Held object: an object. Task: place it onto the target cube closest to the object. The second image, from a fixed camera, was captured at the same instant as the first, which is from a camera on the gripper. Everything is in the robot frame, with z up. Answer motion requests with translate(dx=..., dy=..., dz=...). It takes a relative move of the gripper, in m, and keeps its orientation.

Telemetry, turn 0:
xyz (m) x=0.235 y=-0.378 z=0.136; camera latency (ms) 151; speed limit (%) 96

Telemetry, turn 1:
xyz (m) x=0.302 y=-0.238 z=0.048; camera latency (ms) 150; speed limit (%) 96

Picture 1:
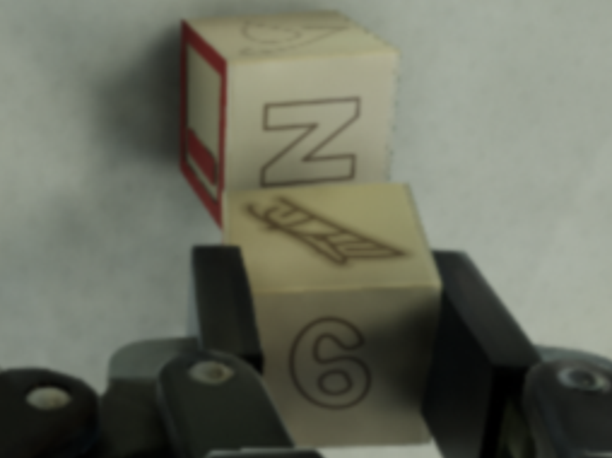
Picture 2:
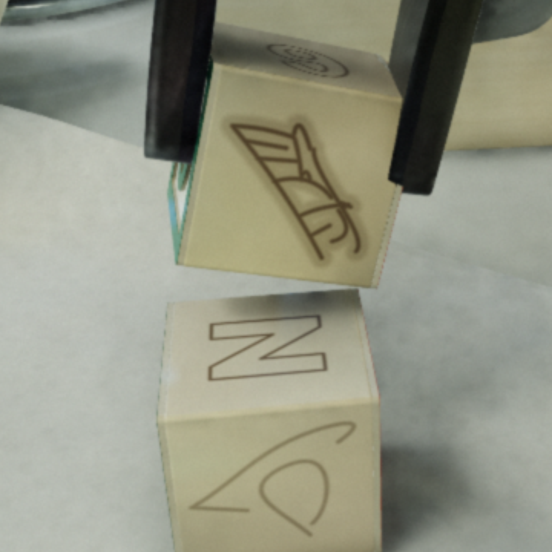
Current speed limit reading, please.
96%
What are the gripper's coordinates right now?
x=0.302 y=-0.238 z=0.048
